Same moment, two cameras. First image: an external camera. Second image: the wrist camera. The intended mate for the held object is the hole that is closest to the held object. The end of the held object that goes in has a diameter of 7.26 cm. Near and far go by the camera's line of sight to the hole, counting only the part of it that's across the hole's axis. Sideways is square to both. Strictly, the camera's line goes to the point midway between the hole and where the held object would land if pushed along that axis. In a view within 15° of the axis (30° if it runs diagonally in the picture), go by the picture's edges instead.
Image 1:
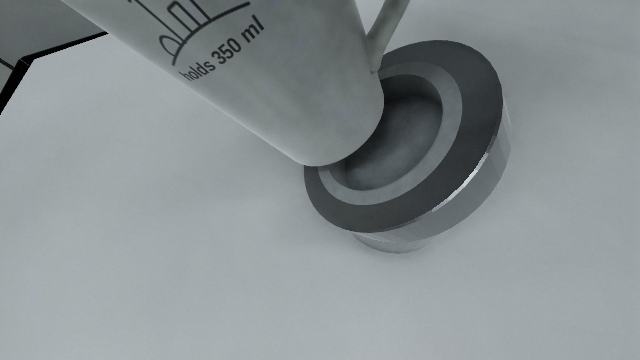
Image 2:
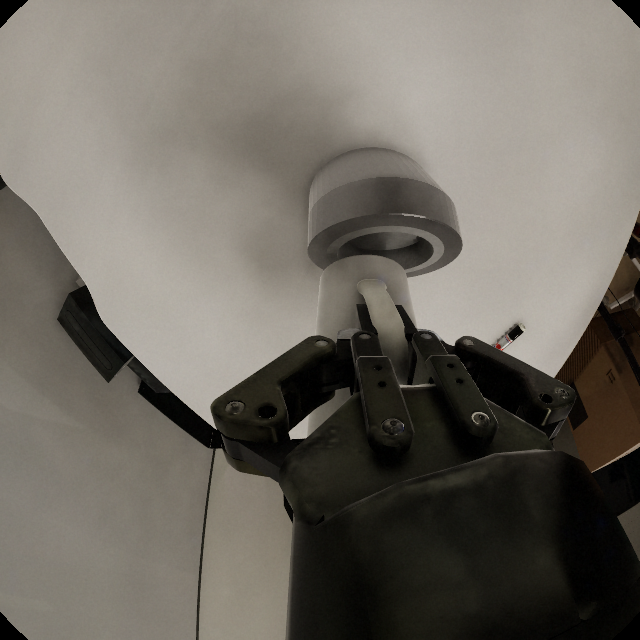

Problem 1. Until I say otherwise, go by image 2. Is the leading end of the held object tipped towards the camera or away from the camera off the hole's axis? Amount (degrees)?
away, 12 degrees
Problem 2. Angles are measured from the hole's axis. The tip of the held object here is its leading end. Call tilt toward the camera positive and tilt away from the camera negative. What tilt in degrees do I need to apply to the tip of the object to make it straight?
+12°
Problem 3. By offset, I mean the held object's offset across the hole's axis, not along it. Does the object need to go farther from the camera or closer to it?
Closer to the camera, by 20.7 mm.
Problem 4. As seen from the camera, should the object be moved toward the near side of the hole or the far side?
near
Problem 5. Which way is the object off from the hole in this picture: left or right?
left
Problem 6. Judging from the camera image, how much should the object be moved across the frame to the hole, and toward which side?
18.4 mm toward the right
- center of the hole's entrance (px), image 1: (373, 130)
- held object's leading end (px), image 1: (329, 117)
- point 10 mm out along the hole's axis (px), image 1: (364, 121)
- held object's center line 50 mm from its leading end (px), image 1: (279, 52)
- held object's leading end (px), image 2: (363, 279)
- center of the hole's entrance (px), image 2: (385, 254)
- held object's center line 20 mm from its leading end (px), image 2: (364, 301)
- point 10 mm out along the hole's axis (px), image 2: (386, 267)
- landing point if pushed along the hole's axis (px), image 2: (362, 266)
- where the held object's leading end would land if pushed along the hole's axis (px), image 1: (341, 127)
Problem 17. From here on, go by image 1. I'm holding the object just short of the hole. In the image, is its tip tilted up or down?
Down
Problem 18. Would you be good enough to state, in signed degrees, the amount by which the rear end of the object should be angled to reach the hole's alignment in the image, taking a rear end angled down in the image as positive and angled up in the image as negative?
+10°
